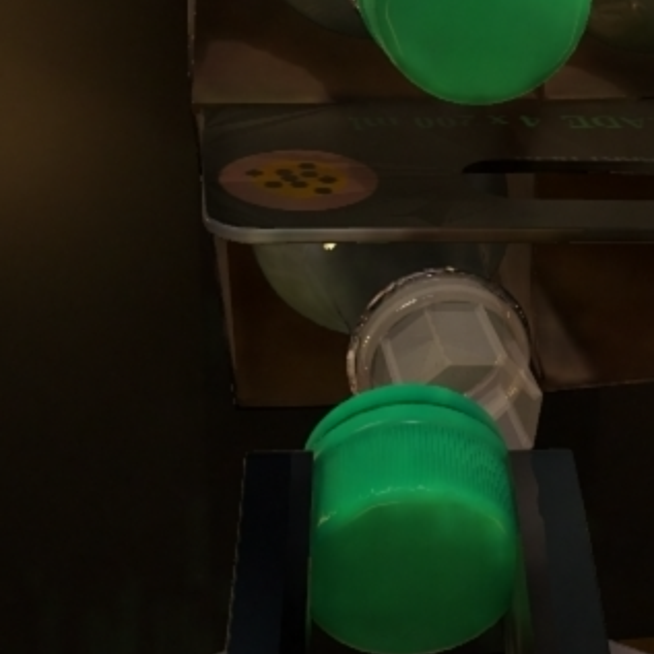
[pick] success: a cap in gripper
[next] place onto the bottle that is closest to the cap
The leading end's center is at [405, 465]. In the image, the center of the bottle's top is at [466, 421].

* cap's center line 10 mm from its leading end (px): [409, 525]
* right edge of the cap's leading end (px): [504, 438]
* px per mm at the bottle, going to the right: 7.7
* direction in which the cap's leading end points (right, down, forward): [-0.12, -0.45, 0.88]
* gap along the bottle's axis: 9.1 mm
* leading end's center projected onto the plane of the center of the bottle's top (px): [392, 423]
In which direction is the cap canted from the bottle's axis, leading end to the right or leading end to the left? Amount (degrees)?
9° right
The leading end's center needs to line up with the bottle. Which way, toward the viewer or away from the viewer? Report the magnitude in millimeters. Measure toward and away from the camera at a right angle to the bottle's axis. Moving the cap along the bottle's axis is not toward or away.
3.8 mm away
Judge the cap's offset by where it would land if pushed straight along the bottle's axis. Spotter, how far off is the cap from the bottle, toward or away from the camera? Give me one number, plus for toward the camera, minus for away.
+3.8 mm
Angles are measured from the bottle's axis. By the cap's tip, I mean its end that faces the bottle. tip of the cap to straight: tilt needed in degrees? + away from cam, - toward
+3°
